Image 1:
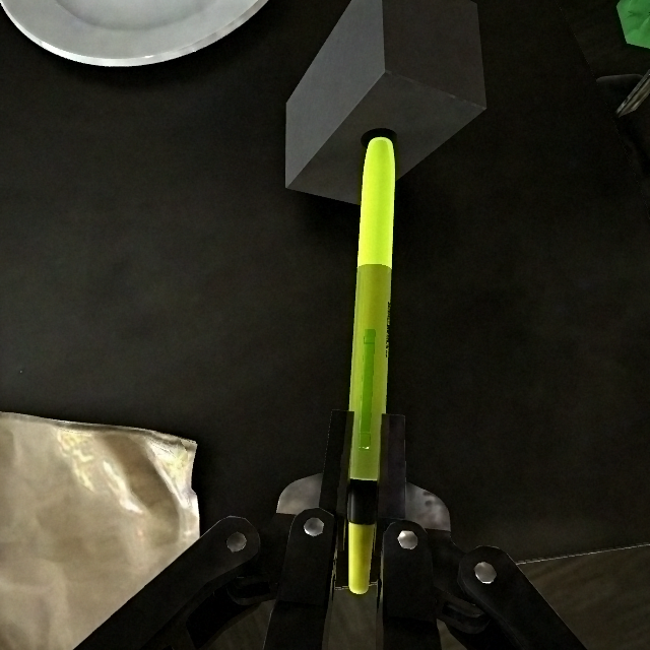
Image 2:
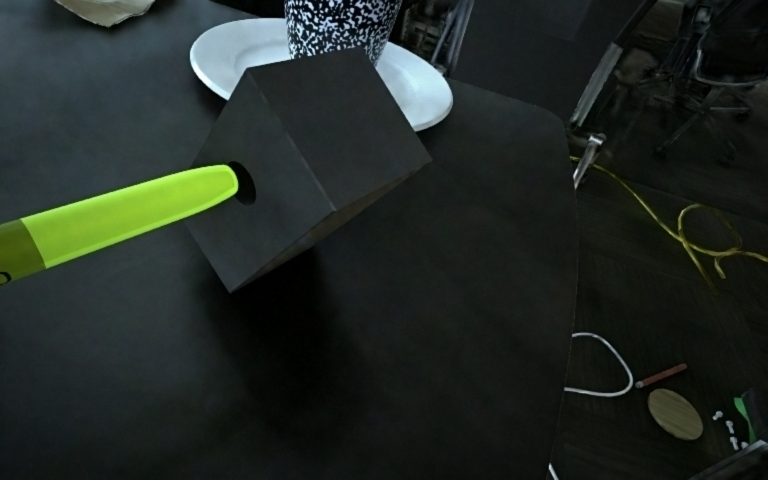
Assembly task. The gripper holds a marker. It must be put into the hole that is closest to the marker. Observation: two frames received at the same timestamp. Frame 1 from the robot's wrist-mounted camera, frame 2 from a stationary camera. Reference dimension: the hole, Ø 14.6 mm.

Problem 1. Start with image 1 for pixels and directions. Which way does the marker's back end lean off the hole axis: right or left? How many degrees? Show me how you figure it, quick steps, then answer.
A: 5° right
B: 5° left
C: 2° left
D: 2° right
Leading end at (380, 142)
50 mm back along its center line: (374, 266)
If it were straight, that would be at (385, 265)
The difference has a component of 11.0 px left
At about 2.78 px/mm, that's 11.0 / 2.78 = 4.0 mm
Its back end leans asin(4.0 / 50) = 5° that way, so its leading end points right
Final answer: B
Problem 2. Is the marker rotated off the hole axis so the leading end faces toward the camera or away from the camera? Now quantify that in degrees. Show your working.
If it were straight, the marker would be seen about 57° from end-on
It's seen about 58° from end-on
Its back end leans 58 - 57 = 1° away from the camera, so its leading end points toward the camera
Final answer: 1° toward
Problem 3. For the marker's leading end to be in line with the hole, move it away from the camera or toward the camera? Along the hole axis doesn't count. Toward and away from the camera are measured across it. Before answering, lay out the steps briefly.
Image 1: leading end at (380, 142), hole at (379, 139)
Image 2: leading end at (231, 178), hole at (240, 184)
Let g be the gap along the axis, d the offset away from image 1's camera, and s the offset to the right in image 1
s ≈ 0.5 mm
In image 1 it looks 1.1 mm out along the axis: 0.83 g + 0.55 d = 1.1
In image 2 it looks -2.4 mm across the axis (down is positive): 0.76 d + 0.65 s = -2.4
Solving: g = 3.7 mm, d = -3.6 mm
Final answer: Away
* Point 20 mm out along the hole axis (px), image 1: (380, 185)
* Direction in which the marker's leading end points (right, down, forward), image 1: [0.07, -0.98, 0.20]
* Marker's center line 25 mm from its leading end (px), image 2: (147, 206)
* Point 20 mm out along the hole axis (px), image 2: (181, 207)
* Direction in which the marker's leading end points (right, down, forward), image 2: [0.68, -0.38, 0.63]
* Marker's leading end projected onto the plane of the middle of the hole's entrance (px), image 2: (241, 174)
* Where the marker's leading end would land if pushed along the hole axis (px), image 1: (380, 133)
